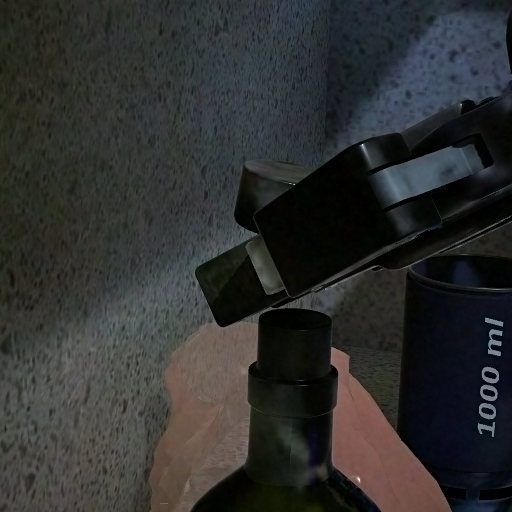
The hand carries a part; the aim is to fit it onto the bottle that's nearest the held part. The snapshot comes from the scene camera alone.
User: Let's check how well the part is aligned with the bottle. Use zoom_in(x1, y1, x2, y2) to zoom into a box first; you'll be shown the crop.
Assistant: zoom_in(170, 120, 400, 350)
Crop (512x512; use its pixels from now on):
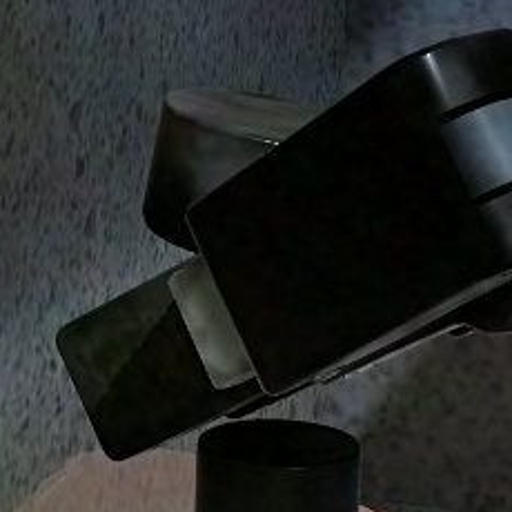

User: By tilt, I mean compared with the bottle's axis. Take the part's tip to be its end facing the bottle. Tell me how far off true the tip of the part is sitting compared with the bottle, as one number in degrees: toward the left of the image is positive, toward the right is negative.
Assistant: 9°

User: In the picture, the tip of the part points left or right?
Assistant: left

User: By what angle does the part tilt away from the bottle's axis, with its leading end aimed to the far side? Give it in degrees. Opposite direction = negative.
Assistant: +2

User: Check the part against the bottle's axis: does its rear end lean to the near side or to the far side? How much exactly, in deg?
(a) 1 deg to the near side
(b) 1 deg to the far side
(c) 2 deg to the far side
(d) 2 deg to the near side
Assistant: d

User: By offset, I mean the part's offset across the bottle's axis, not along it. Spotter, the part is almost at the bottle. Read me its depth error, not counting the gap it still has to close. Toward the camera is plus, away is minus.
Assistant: -2.3 mm

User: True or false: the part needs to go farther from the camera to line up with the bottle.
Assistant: False

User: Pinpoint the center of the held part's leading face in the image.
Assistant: (240, 239)

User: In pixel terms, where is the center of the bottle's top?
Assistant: (279, 441)

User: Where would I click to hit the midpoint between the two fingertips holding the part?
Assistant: (154, 380)

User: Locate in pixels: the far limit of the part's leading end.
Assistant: (242, 214)

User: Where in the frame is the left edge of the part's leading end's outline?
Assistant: (140, 219)

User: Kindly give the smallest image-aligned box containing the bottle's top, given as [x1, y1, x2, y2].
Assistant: [196, 417, 362, 466]

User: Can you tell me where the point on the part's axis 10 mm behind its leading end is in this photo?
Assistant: (253, 174)

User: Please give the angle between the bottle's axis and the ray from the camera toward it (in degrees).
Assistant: 73

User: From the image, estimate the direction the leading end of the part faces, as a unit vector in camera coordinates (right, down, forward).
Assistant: [-0.19, 0.94, 0.28]

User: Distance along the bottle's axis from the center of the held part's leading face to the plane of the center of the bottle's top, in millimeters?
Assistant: 30.0 mm

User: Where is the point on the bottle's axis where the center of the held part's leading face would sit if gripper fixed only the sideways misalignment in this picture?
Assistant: (288, 245)

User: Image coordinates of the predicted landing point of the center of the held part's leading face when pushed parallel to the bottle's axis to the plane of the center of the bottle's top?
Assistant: (232, 434)
